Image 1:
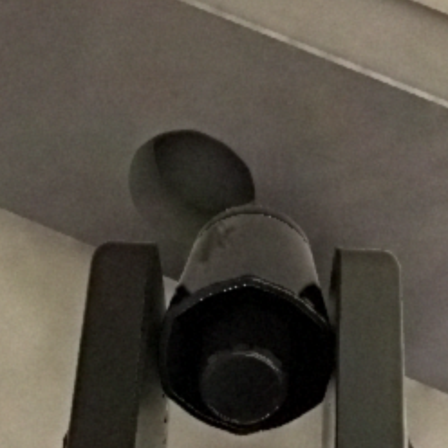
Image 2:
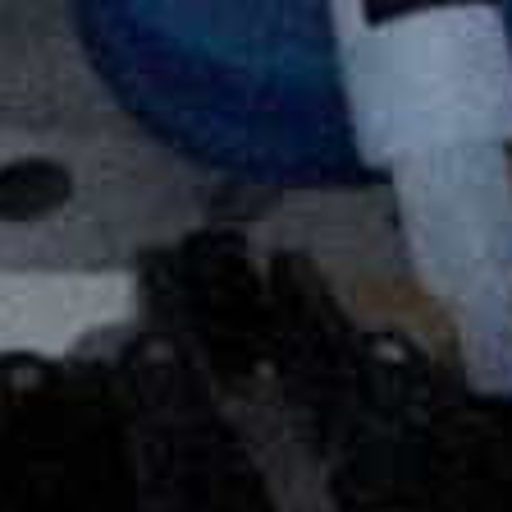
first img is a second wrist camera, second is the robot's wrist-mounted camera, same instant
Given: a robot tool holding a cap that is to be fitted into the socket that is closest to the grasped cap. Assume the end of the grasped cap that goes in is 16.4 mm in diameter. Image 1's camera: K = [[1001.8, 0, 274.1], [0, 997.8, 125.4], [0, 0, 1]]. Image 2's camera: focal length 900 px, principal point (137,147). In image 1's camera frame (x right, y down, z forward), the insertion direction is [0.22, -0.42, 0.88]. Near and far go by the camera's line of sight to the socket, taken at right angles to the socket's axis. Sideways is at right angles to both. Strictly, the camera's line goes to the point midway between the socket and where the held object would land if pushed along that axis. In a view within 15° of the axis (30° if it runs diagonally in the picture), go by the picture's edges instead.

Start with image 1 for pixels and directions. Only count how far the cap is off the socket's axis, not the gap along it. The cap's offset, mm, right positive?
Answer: 11.1 mm

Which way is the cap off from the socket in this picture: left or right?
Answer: right

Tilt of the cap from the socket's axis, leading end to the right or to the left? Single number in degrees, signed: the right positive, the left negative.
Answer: -8

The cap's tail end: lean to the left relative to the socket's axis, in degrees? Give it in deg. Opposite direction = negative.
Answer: -8

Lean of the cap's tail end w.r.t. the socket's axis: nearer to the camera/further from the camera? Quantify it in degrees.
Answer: 11° nearer

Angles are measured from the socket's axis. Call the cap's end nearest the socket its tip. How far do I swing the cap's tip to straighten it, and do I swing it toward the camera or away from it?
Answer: 11°, toward the camera

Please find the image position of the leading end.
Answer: (251,258)

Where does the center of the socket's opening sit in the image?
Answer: (191,189)

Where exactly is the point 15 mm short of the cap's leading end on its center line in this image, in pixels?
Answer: (247,320)

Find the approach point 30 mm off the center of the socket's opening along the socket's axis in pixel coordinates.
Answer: (110,320)

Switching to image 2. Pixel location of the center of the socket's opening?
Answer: (245,200)

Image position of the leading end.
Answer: (212,247)

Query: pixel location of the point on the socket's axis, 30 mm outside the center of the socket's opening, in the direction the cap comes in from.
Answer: (299,325)

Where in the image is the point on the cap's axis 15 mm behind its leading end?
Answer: (219,318)

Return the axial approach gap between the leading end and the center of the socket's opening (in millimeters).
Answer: 11.2

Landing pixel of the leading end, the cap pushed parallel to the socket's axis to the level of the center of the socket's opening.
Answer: (195,202)

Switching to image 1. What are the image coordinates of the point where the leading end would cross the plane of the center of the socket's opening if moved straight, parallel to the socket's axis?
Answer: (271,214)

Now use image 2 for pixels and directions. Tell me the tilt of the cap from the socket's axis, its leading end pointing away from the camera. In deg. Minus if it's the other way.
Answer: -2

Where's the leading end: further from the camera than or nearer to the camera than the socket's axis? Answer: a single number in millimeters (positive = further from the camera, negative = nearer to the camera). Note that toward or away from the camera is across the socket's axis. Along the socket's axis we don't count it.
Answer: -6.0
